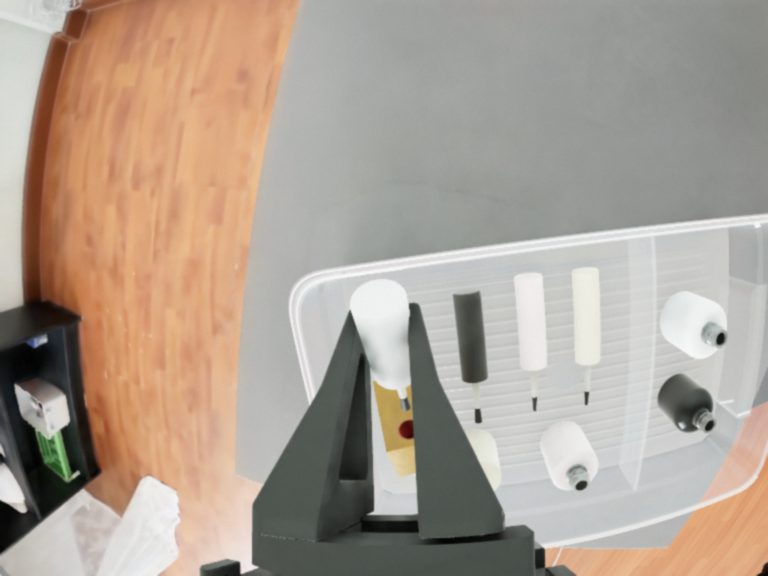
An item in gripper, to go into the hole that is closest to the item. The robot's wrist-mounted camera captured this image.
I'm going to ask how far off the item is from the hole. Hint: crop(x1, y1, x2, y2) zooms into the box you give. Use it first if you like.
crop(360, 370, 460, 470)
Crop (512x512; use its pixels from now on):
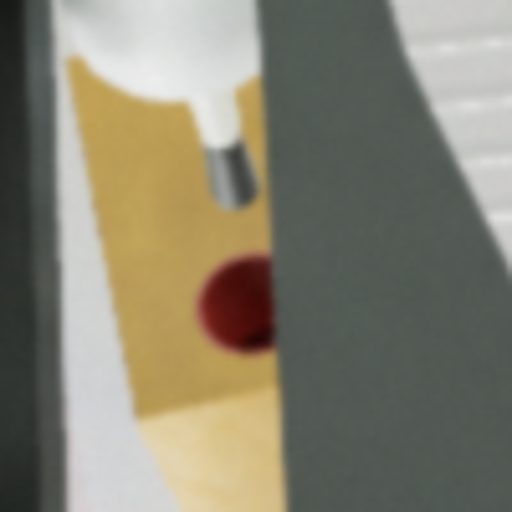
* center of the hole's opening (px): (253, 303)
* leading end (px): (235, 188)
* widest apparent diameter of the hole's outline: 107 px
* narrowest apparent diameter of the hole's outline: 92 px
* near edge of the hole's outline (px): (267, 348)
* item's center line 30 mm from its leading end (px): (187, 5)
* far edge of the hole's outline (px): (238, 259)
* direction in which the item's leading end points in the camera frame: [0.17, 0.71, 0.68]
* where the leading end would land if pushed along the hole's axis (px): (263, 276)
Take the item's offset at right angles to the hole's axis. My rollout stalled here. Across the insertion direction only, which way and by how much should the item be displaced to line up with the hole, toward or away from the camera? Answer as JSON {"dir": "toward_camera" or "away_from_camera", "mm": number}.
{"dir": "toward_camera", "mm": 2}
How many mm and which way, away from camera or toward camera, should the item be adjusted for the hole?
2 mm toward the camera.
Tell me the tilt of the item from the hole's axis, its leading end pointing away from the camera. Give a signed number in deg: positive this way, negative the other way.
2
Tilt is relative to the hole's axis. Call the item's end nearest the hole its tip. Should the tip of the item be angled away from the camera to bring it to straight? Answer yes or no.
no
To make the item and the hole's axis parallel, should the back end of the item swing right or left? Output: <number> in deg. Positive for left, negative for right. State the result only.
1
